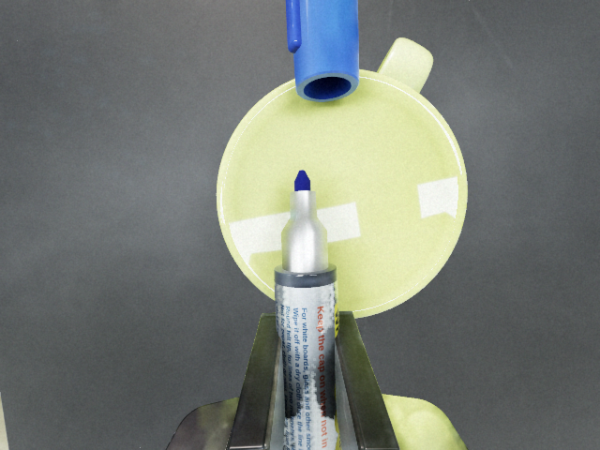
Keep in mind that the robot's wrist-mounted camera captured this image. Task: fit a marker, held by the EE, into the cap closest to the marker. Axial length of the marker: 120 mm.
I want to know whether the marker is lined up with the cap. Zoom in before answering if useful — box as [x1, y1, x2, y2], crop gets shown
[130, 0, 430, 300]
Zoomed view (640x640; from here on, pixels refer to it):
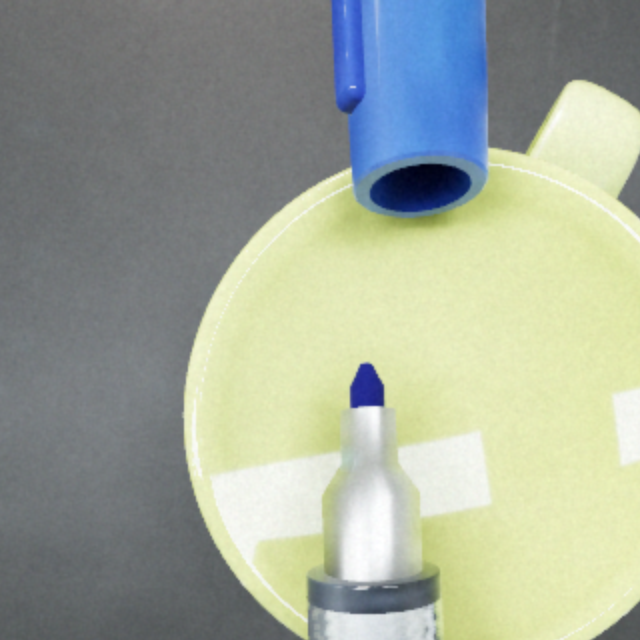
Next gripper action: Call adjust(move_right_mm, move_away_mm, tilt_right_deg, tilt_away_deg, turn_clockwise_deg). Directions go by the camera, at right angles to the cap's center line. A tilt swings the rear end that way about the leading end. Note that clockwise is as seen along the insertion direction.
adjust(8.0, 2.8, 1, 3, 0)
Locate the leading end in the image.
(366, 361)
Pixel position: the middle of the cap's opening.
(419, 190)
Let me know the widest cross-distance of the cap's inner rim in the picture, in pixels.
102
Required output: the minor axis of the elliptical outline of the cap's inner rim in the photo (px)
47
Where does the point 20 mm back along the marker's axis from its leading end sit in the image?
(371, 513)
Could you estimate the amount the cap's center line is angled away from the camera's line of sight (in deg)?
66
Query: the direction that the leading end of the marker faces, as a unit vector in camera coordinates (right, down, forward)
[-0.04, -1.00, -0.04]
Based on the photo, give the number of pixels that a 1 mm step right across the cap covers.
7.7
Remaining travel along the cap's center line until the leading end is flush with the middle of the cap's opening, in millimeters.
21.9 mm
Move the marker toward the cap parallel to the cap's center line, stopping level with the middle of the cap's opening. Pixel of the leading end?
(357, 185)
